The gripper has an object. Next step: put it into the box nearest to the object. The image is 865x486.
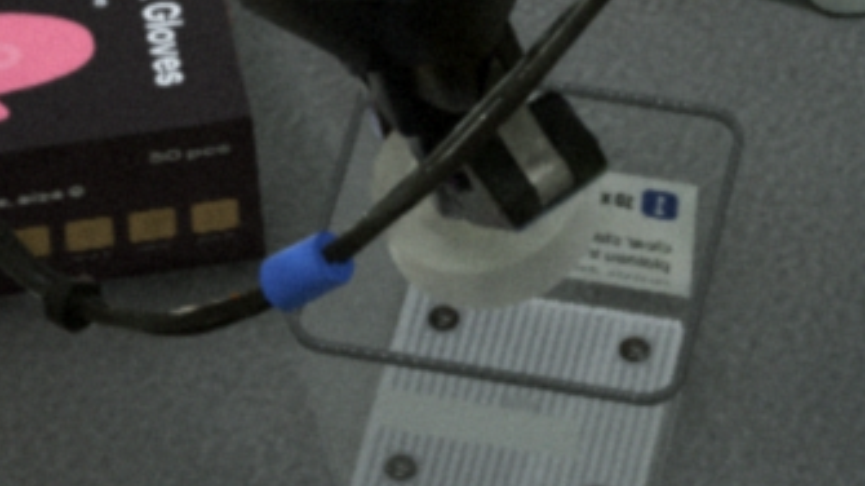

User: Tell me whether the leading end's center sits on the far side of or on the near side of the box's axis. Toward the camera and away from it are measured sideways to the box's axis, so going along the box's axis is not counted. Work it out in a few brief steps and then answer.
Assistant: Leading end at (493, 215), box at (520, 222)
Gap along the axis ≈ 8.4 mm
Pushed straight in, it lands at (493, 237)
Its miss has a component of 14.9 px to the near side
Scale that way ≈ 3.01 px/mm
Offset = 14.9 / 3.01 = 5.0 mm
Answer: Near side
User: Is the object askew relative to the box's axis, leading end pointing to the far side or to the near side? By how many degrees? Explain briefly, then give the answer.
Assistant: Leading end at (493, 215)
10 mm back along its center line: (485, 195)
If it were straight, that would be at (493, 188)
The difference has a component of 5.7 px to the near side
At about 3.02 px/mm, that's 5.7 / 3.02 = 1.9 mm
Its top leans asin(1.9 / 10) = 11° that way, so its leading end points to the far side
Answer: 11° to the far side
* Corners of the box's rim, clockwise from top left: (377, 57), (740, 114), (670, 397), (291, 334)
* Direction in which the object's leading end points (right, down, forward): [0.18, 0.48, 0.86]
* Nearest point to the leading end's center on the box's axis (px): (520, 200)
